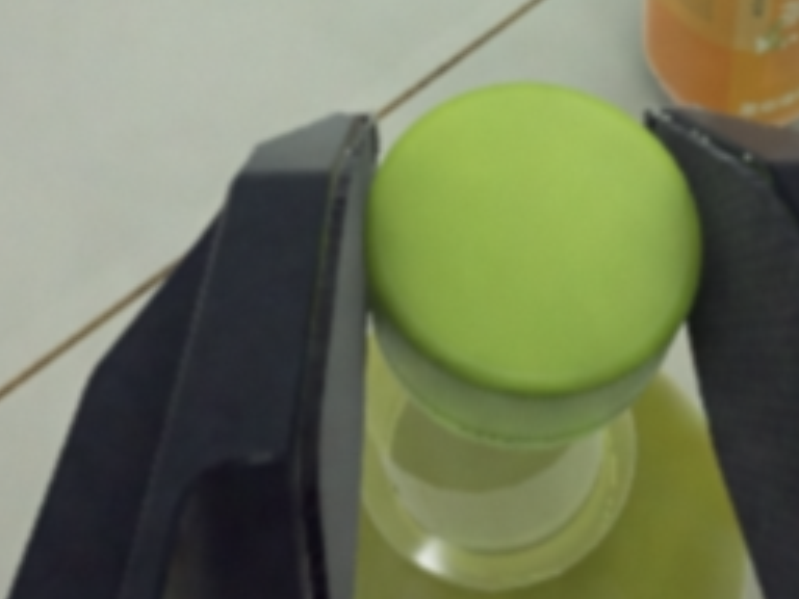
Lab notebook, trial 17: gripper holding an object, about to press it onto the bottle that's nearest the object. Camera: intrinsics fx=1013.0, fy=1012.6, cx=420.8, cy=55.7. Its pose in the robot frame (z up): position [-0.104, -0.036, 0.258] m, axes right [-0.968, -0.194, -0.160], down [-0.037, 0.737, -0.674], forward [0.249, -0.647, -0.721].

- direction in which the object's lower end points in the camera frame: [0.02, 0.55, 0.84]
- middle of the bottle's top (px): [475, 369]
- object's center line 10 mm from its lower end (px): [525, 257]
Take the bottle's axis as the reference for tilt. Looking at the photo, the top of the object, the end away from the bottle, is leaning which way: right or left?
right
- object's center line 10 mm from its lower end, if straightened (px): [508, 240]
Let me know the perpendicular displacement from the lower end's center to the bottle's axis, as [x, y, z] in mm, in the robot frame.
[4.0, 5.6, 0.0]
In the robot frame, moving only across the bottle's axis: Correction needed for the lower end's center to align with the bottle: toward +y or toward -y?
+y
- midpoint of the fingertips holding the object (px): [510, 116]
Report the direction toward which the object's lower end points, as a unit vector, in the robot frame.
[0.17, -0.14, -0.97]
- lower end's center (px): [518, 295]
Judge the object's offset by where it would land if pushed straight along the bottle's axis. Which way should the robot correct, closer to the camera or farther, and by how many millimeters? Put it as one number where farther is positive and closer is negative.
-4 mm
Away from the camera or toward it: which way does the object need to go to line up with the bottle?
toward
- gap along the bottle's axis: 6 mm
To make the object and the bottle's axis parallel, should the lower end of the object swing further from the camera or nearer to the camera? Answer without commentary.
nearer
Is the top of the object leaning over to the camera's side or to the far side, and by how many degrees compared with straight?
To the camera's side, 11 degrees.
